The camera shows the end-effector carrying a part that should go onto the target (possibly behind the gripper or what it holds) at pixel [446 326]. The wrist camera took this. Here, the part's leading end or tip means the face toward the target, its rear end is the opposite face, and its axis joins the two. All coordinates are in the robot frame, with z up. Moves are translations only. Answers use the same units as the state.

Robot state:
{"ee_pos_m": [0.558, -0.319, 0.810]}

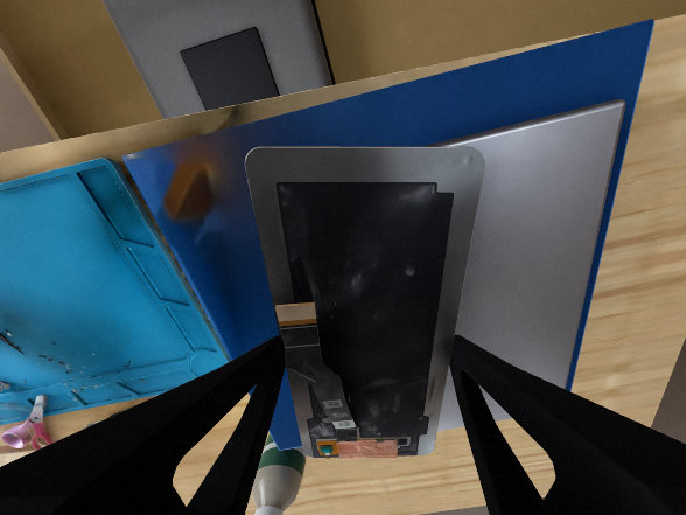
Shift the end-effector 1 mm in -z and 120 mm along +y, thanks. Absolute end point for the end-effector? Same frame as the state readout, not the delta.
[0.558, -0.199, 0.809]
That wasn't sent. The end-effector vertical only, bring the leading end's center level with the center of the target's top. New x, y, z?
[0.558, -0.319, 0.782]
